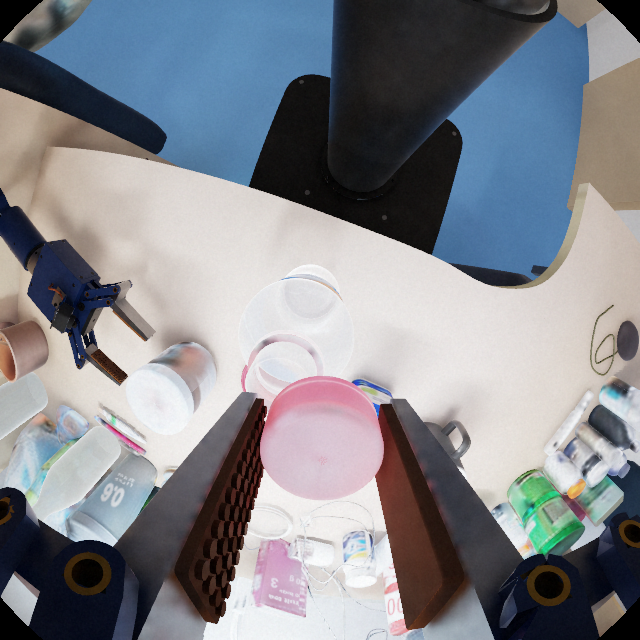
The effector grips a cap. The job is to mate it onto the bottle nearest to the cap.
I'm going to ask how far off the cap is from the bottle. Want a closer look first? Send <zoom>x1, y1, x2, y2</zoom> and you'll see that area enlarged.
<zoom>200, 290, 440, 530</zoom>
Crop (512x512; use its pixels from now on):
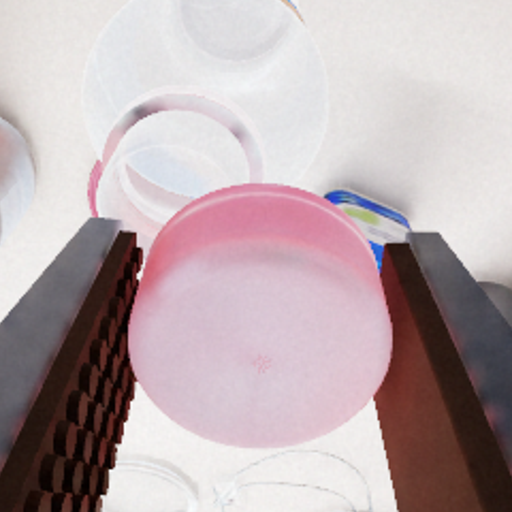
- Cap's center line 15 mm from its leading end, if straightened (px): [259, 361]
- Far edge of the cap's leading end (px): [241, 379]
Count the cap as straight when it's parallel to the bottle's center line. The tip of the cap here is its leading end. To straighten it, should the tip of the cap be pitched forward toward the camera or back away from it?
The tip should be pitched forward toward the camera.
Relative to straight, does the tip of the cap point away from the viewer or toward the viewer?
away
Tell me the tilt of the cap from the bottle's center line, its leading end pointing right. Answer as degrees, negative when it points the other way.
+0.7
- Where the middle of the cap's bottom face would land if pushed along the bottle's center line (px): [261, 210]
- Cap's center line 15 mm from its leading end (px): [259, 354]
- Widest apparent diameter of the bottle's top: 153 px
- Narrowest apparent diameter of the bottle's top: 133 px
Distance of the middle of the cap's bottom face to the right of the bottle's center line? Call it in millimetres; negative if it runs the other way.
+15
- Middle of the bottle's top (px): [170, 209]
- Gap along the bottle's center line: 24 mm
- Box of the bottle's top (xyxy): [96, 137, 246, 273]
